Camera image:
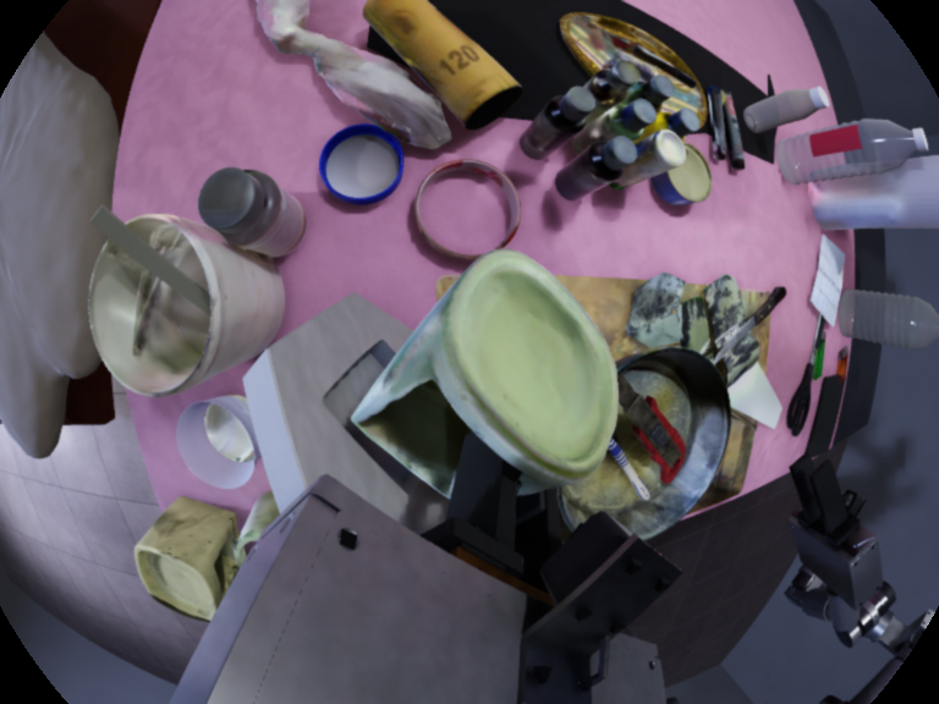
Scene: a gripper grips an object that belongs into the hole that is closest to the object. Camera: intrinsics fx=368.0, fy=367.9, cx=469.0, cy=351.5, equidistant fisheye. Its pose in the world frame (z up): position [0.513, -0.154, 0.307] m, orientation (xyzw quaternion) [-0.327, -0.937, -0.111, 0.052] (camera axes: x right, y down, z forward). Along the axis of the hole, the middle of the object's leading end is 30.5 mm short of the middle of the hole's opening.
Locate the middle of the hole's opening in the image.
[394, 411]
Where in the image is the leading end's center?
[431, 414]
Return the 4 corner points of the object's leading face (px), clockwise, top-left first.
[414, 332], [497, 409], [450, 502], [345, 418]
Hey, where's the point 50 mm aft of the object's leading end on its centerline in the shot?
[488, 386]
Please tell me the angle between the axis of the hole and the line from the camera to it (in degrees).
46°
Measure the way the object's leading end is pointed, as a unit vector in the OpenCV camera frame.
[-0.58, 0.37, 0.72]
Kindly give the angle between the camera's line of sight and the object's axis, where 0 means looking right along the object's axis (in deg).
34°
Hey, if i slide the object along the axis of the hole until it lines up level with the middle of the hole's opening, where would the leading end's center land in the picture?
[395, 431]
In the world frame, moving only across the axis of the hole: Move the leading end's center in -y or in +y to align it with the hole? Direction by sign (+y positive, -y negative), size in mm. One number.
-7
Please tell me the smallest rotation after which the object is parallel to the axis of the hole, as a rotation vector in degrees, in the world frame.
[-3, -16, -6]
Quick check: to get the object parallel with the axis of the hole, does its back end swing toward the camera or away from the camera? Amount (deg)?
Away, 17°
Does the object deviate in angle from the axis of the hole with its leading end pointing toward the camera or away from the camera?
Away
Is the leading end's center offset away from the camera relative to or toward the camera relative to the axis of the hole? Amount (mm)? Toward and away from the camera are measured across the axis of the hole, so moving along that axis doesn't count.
Toward, 8 mm
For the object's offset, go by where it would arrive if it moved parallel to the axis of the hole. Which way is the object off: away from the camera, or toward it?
toward
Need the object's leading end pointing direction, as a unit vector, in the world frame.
[0.67, 0.11, -0.74]
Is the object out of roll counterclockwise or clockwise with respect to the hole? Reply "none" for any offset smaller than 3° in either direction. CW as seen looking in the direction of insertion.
Counterclockwise
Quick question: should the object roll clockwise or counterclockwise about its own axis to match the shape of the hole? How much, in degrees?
Clockwise, 5°
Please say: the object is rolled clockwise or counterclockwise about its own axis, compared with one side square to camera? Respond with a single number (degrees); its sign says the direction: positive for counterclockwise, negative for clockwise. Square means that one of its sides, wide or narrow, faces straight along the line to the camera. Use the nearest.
+27
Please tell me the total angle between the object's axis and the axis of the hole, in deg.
17°
